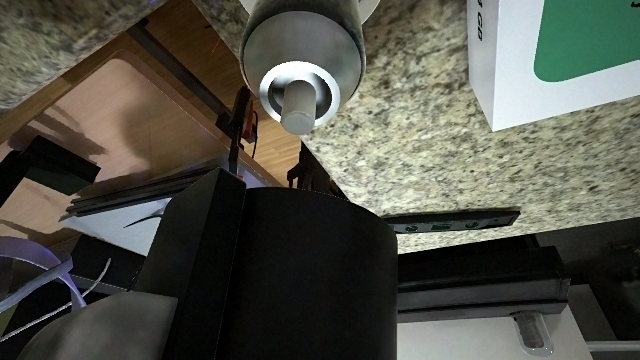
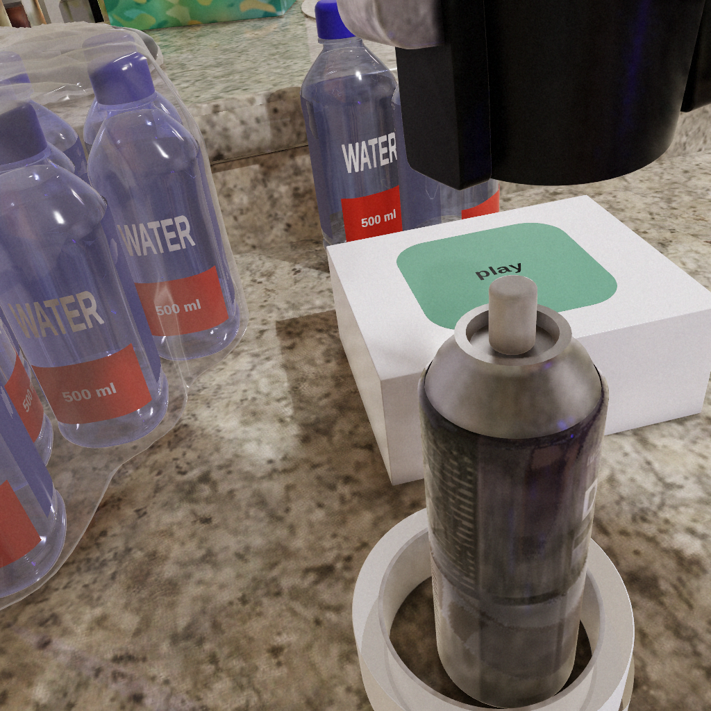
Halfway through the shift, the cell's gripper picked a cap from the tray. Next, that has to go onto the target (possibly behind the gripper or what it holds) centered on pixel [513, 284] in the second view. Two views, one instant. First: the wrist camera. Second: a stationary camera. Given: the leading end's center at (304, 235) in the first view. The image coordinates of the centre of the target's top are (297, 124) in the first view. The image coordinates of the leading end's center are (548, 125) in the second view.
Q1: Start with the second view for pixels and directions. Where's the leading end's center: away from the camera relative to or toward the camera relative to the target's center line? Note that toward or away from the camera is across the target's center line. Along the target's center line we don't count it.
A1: Away
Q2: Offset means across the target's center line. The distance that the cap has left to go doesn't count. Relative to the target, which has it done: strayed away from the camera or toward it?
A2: away
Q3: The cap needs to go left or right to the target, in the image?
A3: Left
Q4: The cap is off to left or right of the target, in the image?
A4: Right
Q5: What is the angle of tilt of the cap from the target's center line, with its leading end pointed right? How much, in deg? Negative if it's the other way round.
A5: -2
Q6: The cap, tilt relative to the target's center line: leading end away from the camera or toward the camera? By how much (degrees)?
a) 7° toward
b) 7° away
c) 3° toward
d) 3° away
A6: b
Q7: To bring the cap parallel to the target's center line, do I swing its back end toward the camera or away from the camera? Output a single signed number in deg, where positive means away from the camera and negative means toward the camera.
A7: +7
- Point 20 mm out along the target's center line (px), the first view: (292, 170)
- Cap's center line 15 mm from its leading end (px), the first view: (293, 290)
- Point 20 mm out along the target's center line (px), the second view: (514, 210)
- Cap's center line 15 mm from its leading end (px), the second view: (555, 56)
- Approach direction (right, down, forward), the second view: [0.11, 0.80, 0.58]
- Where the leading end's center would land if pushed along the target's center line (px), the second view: (541, 276)
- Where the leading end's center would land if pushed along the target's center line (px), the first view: (309, 138)
